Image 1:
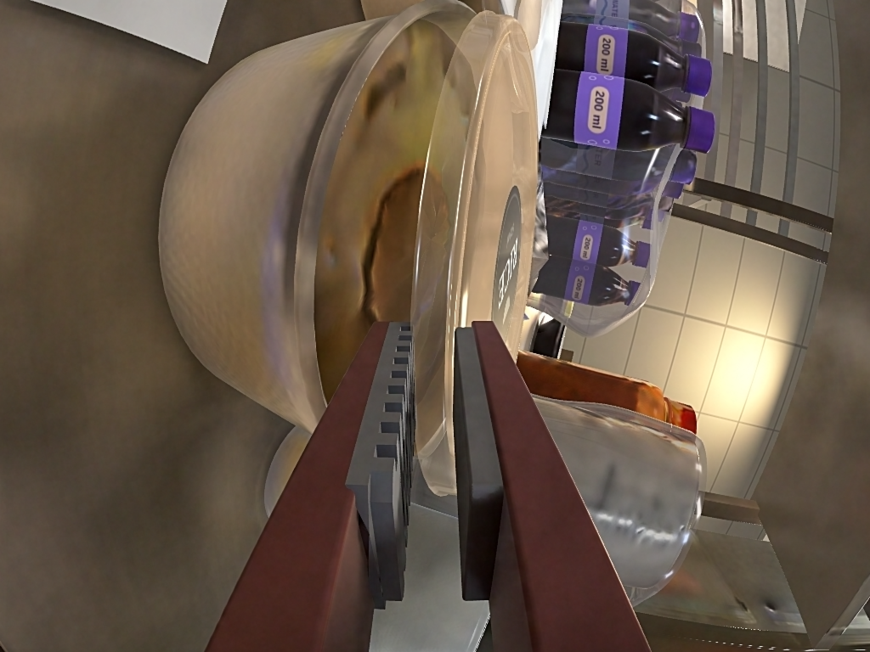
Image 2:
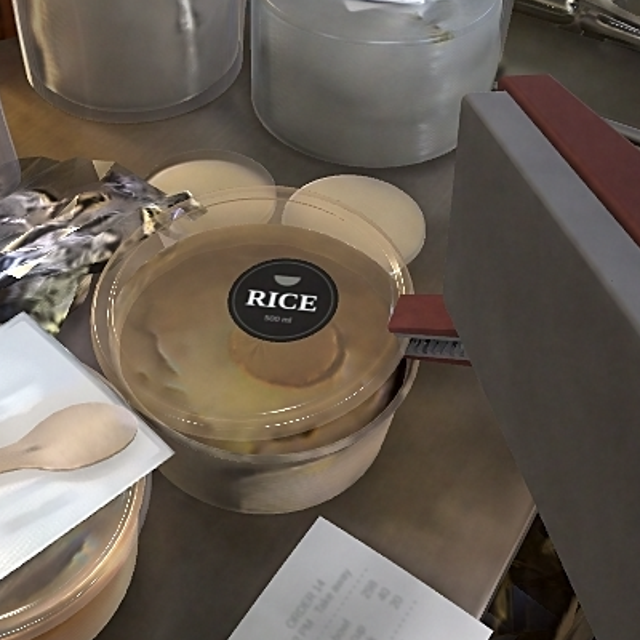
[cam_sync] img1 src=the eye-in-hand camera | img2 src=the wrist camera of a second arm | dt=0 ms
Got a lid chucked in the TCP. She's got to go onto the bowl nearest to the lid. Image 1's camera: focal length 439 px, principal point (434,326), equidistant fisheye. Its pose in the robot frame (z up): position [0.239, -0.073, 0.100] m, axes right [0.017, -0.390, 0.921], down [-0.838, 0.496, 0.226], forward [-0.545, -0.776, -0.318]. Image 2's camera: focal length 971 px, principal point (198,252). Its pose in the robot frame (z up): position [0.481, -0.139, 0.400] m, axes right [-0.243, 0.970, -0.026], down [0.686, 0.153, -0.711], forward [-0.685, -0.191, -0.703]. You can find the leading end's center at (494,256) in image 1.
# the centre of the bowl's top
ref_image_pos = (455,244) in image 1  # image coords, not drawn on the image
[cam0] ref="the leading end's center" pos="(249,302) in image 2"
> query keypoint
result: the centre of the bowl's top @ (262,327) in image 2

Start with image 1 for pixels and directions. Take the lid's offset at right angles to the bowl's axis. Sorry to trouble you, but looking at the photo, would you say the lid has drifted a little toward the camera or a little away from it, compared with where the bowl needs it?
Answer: away
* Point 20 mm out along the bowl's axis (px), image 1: (519,256)
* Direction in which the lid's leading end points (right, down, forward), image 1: [-0.95, -0.14, 0.27]
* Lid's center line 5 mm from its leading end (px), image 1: (509,258)
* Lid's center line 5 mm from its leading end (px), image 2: (248,295)
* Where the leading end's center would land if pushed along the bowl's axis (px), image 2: (249,317)

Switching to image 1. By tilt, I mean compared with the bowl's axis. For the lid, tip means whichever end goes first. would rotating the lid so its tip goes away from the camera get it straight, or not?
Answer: yes

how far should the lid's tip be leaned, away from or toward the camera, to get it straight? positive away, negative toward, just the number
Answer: +4°

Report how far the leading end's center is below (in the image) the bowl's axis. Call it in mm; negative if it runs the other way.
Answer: 1.6

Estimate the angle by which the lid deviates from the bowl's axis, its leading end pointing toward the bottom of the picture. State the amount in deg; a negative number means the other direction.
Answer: 5

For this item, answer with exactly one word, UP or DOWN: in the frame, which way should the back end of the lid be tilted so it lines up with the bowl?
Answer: DOWN
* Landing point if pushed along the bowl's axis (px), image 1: (463,250)
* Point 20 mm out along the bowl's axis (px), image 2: (263,298)

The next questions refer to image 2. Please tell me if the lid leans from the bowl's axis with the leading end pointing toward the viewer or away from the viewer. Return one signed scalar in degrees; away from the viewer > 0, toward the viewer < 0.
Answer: 2

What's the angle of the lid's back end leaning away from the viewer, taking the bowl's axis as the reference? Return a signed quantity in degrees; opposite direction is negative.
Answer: -2
